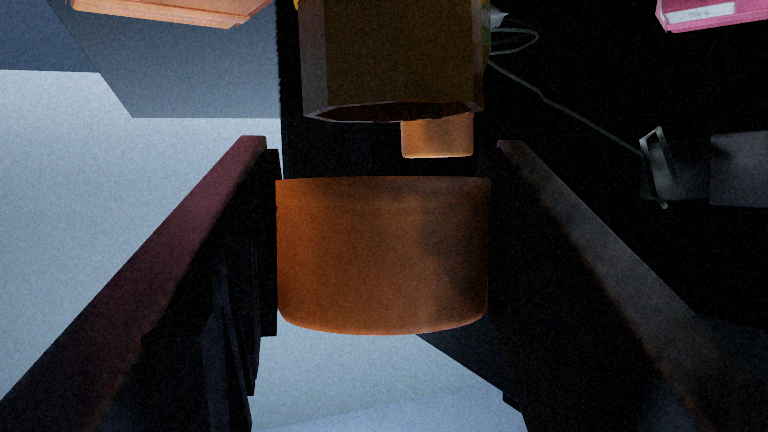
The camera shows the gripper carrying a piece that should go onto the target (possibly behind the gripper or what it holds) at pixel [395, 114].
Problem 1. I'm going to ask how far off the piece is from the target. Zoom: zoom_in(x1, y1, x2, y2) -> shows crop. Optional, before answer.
zoom_in(190, 10, 530, 350)
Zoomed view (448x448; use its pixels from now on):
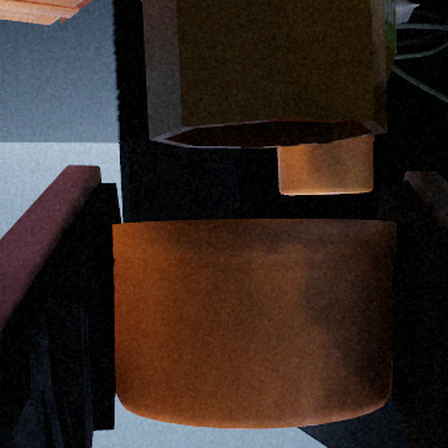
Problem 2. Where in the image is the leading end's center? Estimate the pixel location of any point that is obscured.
(252, 225)
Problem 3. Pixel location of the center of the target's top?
(270, 137)
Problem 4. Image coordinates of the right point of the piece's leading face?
(394, 223)
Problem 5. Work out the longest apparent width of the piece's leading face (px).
287 px
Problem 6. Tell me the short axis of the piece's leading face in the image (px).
11 px
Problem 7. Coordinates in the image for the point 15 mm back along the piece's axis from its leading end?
(253, 361)
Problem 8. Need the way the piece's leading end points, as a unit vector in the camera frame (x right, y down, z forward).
[-0.01, -1.00, -0.03]
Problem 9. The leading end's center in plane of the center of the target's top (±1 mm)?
no
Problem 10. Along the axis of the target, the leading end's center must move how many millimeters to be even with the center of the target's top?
9.4 mm
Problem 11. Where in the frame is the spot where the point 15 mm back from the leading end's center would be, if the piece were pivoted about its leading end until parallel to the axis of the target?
(256, 360)
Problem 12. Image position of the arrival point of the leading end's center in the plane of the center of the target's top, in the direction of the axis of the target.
(249, 138)
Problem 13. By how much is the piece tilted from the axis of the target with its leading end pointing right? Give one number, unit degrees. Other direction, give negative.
1
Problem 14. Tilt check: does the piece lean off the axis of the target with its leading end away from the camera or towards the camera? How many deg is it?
away, 3 degrees
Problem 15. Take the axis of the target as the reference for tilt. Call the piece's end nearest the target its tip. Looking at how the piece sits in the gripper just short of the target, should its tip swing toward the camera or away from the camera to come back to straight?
Its tip should swing 3° toward the camera.
